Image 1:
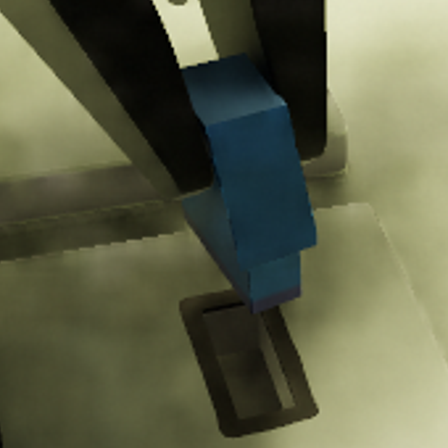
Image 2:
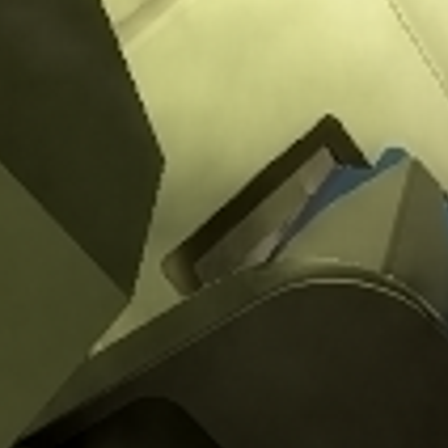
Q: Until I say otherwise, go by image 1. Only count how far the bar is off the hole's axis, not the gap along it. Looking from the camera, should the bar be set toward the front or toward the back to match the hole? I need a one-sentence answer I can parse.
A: It should be set toward the front.
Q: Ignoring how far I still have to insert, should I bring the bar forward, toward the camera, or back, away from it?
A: I should bring it forward.
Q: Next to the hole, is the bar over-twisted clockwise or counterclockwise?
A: counterclockwise
